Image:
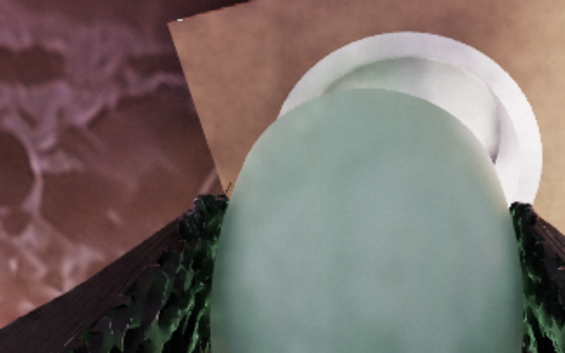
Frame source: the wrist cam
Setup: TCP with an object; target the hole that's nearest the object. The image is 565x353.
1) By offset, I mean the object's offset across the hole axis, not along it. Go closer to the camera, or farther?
Farther.
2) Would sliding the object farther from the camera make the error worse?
No
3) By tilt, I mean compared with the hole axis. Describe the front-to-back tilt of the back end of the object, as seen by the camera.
Leaning away from the camera
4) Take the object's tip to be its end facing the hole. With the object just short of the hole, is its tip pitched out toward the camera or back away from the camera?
Out toward the camera
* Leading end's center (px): (367, 213)
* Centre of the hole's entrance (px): (404, 166)
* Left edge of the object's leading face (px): (237, 217)
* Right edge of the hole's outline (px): (520, 161)
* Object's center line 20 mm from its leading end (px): (366, 274)
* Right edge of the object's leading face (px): (502, 208)
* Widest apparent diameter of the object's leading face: 265 px
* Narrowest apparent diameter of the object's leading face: 229 px
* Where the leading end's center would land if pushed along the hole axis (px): (369, 162)
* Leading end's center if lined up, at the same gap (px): (411, 217)
